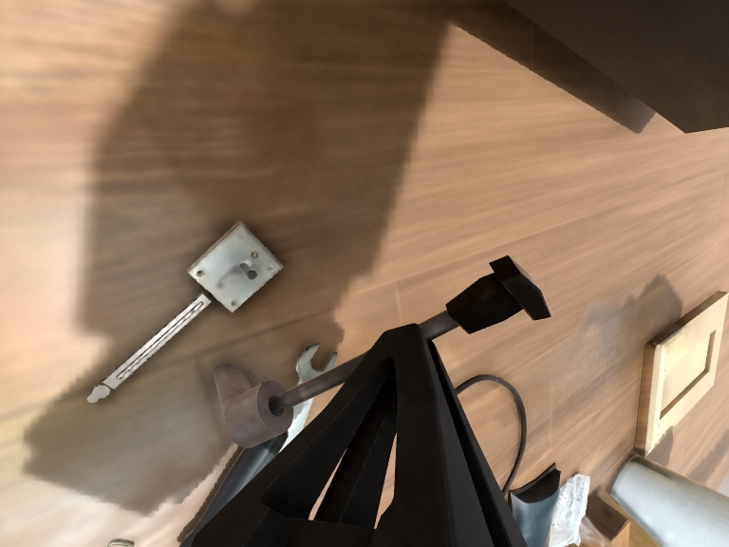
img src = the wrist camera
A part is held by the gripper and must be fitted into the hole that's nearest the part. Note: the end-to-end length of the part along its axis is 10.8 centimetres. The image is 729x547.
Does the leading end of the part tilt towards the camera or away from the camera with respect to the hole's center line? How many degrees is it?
away, 4°

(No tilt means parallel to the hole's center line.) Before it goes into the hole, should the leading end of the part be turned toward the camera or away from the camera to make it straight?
toward

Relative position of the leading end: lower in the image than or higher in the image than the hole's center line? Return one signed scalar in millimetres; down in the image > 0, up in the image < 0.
0

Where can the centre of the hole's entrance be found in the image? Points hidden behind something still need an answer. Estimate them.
(276, 405)

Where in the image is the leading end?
(279, 403)

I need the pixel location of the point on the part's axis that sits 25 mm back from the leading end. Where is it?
(325, 380)

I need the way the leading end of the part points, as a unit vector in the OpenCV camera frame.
[-0.80, 0.49, 0.33]

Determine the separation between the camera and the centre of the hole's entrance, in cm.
15.1 cm

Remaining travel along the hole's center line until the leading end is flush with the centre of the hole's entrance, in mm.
2 mm

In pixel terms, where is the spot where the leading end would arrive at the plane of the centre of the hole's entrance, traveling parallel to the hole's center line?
(276, 405)

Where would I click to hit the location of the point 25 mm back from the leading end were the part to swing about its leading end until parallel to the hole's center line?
(327, 379)

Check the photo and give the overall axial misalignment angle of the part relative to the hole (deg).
4°
